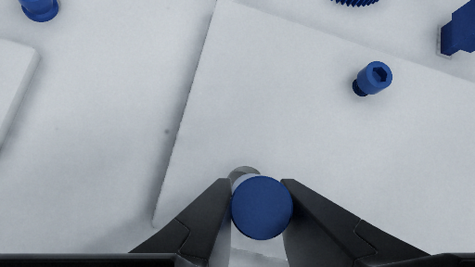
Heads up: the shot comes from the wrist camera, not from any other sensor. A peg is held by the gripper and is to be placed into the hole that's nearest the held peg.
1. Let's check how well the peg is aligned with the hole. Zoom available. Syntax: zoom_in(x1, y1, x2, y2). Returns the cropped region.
zoom_in(180, 97, 350, 267)
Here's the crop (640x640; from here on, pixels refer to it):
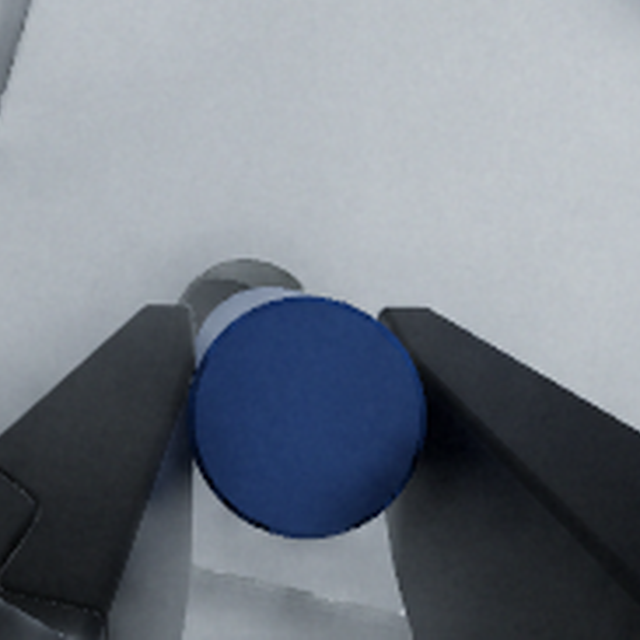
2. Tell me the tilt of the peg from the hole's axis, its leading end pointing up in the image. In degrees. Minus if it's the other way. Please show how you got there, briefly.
Leading end at [268, 364]
30 mm back along its center line: [287, 389]
If it were straight, that would be at [358, 334]
The difference has a component of 55.7 px down in the image
At about 12.38 px/mm, that's 55.7 / 12.38 = 4.5 mm
Its back end leans asin(4.5 / 30) = 9° that way, so its leading end points up in the image
Answer: 9
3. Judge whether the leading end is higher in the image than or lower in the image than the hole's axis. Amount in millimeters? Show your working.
Leading end at [268, 364], hole at [248, 337]
Gap along the axis ≈ 4.1 mm
Pushed straight in, it lands at [259, 368]
Its miss has a component of 30.2 px down in the image
Scale that way ≈ 9.47 px/mm
Offset = 30.2 / 9.47 = 3.2 mm
Answer: 3.2 mm lower
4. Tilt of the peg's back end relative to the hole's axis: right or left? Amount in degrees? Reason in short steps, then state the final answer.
Leading end at [268, 364]
30 mm back along its center line: [287, 389]
If it were straight, that would be at [358, 334]
The difference has a component of 69.4 px left
At about 11.79 px/mm, that's 69.4 / 11.79 = 5.9 mm
Its back end leans asin(5.9 / 30) = 11° that way, so its leading end points right
Answer: 11° left
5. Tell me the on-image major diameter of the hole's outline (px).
160
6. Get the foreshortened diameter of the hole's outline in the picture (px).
151
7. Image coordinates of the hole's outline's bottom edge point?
[248, 418]
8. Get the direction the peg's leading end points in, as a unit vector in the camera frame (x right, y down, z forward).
[-0.01, 0.10, 0.99]
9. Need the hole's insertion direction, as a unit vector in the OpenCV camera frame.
[-0.21, 0.25, 0.95]
